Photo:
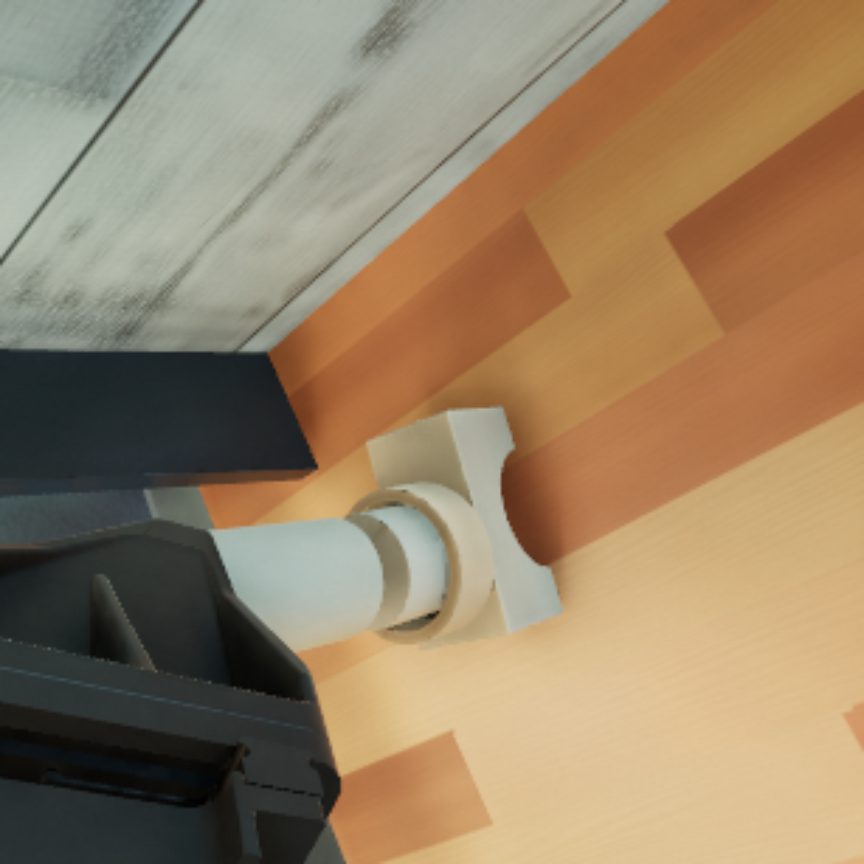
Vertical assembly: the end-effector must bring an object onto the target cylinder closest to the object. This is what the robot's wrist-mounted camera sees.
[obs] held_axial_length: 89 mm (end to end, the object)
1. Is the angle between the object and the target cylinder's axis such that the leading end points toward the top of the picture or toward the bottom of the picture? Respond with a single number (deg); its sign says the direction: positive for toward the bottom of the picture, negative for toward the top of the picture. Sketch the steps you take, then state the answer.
Leading end at (336, 578)
20 mm back along its center line: (278, 588)
If it were straight, that would be at (278, 593)
The difference has a component of 4.4 px toward the top of the picture
At about 4.54 px/mm, that's 4.4 / 4.54 = 1.0 mm
Its rear end leans asin(1.0 / 20) = 3° that way, so its leading end points toward the bottom of the picture
Answer: 3
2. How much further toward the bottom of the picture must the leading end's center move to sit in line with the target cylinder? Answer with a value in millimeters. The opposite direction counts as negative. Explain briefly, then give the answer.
Leading end at (336, 578), target cylinder at (363, 572)
Gap along the axis ≈ 9.4 mm
Pushed straight on, it lands at (361, 571)
Its miss has a component of 1.1 px toward the top of the picture
Scale that way ≈ 4.13 px/mm
Offset = 1.1 / 4.13 = 0.3 mm
Answer: 0.3
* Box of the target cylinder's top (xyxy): [319, 513, 410, 631]
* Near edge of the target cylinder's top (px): (408, 560)
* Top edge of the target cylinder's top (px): (348, 514)
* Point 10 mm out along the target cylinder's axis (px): (336, 579)
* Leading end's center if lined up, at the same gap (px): (338, 578)
